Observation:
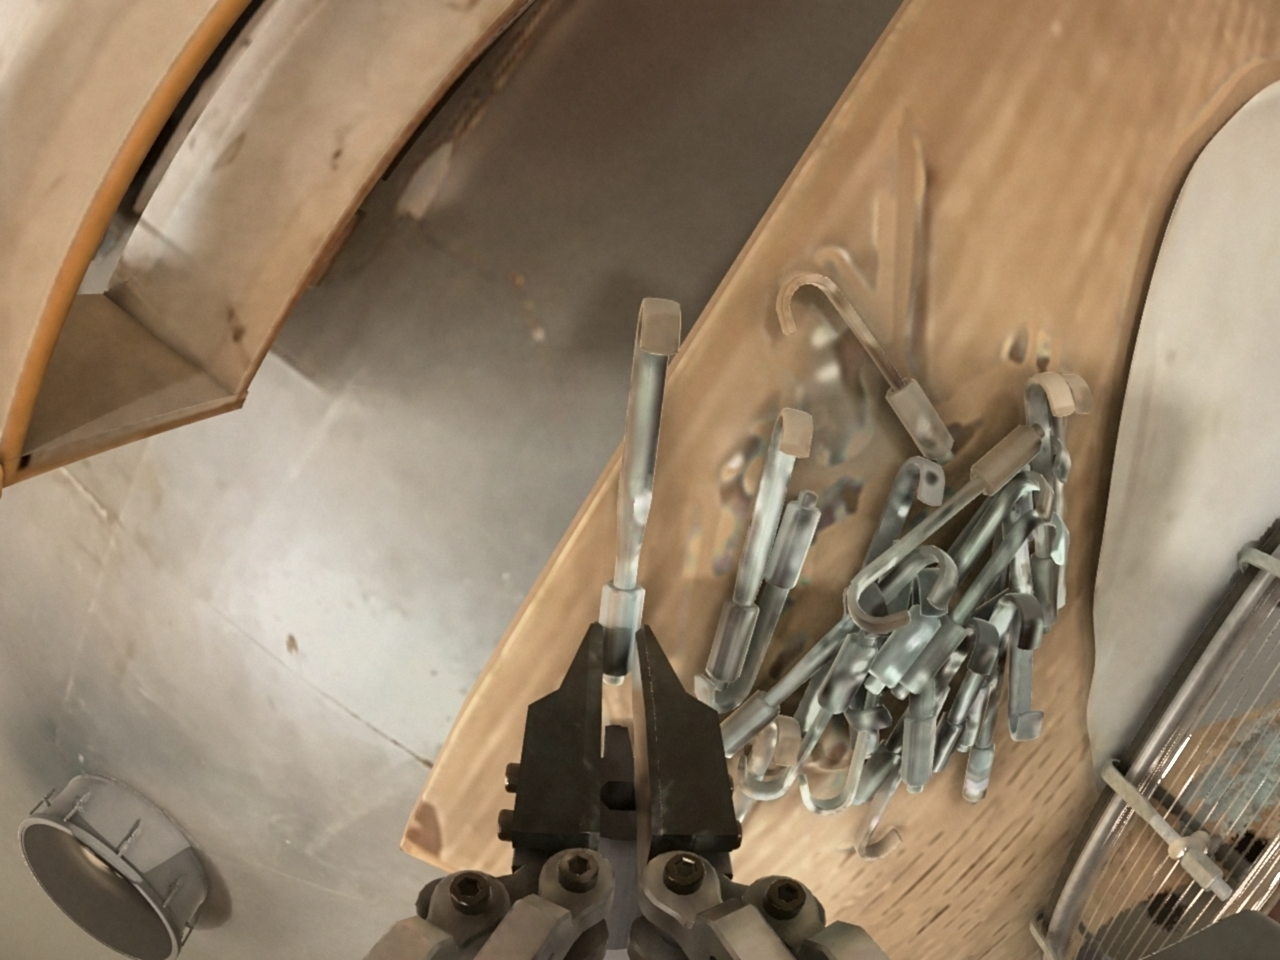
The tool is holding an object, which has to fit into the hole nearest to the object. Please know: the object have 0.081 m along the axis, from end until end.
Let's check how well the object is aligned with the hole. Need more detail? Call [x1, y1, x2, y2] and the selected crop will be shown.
[460, 510, 790, 840]
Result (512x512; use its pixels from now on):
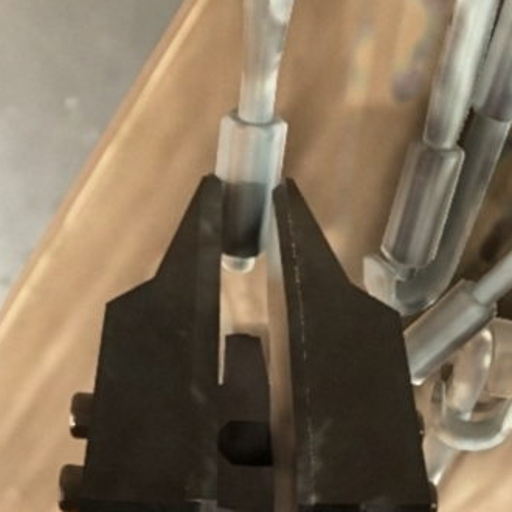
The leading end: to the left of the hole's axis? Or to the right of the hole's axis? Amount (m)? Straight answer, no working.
0.0047 m left
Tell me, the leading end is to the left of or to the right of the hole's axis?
left
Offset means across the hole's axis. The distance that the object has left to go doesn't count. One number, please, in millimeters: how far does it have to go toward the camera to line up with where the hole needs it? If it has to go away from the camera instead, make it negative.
+8.1 mm
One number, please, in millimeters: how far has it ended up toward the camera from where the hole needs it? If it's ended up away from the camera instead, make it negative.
-8.1 mm
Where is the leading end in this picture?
(237, 267)
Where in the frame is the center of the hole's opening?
(250, 443)
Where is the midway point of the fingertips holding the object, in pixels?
(244, 177)
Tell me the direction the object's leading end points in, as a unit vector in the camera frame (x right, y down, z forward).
[-0.12, 0.97, 0.23]
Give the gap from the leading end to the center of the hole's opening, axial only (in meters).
0.0254
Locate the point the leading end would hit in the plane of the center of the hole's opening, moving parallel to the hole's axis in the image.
(223, 406)
